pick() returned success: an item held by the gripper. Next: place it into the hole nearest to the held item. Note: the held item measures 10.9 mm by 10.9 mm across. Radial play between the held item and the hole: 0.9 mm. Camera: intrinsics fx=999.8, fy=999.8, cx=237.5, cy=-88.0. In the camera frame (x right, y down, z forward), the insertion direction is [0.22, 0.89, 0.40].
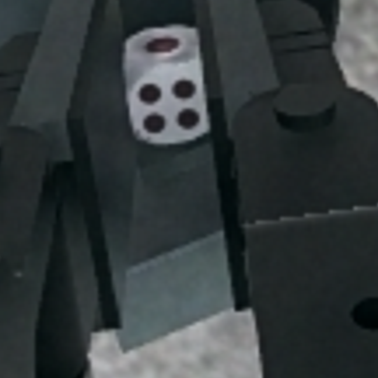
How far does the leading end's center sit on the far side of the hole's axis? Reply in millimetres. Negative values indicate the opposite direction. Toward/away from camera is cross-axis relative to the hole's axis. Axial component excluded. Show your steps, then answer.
Leading end at (173, 121), hole at (181, 140)
Gap along the axis ≈ 3.0 mm
Pushed straight in, it lands at (179, 139)
Its miss has a component of 0.9 px to the far side
Scale that way ≈ 4.51 px/mm
Offset = 0.9 / 4.51 = 0.2 mm
Answer: 0.2
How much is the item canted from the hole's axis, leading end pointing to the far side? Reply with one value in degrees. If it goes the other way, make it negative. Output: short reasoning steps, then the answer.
Leading end at (173, 121)
10 mm back along its center line: (163, 52)
If it were straight, that would be at (153, 55)
The difference has a component of 1.2 px to the far side
At about 4.04 px/mm, that's 1.2 / 4.04 = 0.3 mm
Its tail end leans asin(0.3 / 10) = 2° that way, so its leading end points to the near side
Answer: -2
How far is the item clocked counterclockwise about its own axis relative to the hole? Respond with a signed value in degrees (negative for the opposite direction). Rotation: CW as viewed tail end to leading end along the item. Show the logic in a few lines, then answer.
Across its leading end, its midline runs from (131, 126) to (216, 115)
Matched to the hole, that would run from (132, 131) to (214, 110)
So it's rolled about 13° clockwise
Answer: -13
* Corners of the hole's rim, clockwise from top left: (124, 132), (213, 98), (241, 148), (144, 186)
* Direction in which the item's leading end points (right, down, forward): [0.11, 0.93, 0.35]
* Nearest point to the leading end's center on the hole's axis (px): (175, 121)
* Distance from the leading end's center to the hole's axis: 0.2 mm
